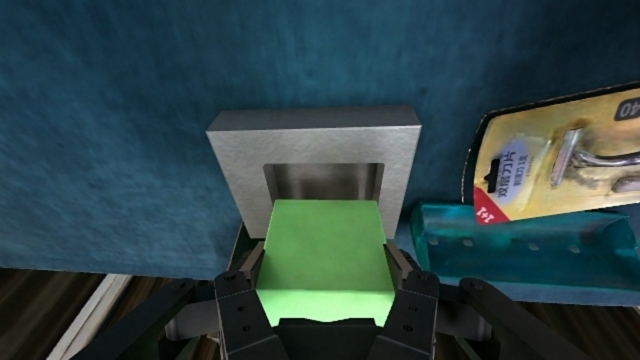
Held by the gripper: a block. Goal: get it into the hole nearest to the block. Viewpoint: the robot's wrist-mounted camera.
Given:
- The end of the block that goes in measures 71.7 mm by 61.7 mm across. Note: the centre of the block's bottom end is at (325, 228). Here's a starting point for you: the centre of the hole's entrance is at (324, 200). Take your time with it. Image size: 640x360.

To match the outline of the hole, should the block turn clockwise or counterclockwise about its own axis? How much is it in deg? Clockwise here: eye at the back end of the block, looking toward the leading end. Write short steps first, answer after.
Across its leading end, its midline runs from (279, 227) to (371, 229)
Matched to the hole, that would run from (279, 228) to (371, 228)
So it's rolled about 2° clockwise
=> 2 deg counterclockwise
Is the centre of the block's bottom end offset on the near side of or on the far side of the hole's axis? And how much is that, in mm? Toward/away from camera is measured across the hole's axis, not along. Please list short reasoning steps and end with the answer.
Leading end at (325, 228), hole at (324, 200)
Gap along the axis ≈ 3.8 mm
Pushed straight in, it lands at (325, 224)
Its miss has a component of 23.6 px to the far side
Scale that way ≈ 0.88 px/mm
Offset = 23.6 / 0.88 = 26.8 mm
=> 26.8 mm to the far side
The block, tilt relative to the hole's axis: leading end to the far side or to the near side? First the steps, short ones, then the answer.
If it were straight, the block would be seen about 53° from end-on
It's seen about 48° from end-on
Its back end leans 53 - 48 = 5° to the near side, so its leading end points to the far side
=> far side
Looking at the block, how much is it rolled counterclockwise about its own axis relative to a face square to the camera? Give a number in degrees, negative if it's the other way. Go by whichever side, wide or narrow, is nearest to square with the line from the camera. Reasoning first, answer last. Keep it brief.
Across its leading end, its midline runs from (279, 227) to (371, 229)
Square to the camera, that would run from (279, 226) to (371, 230)
So it's rolled about 2° counterclockwise
=> 2
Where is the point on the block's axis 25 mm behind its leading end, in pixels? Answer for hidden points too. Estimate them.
(323, 256)
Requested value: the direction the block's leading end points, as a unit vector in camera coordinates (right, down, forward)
[0.05, -0.60, 0.80]
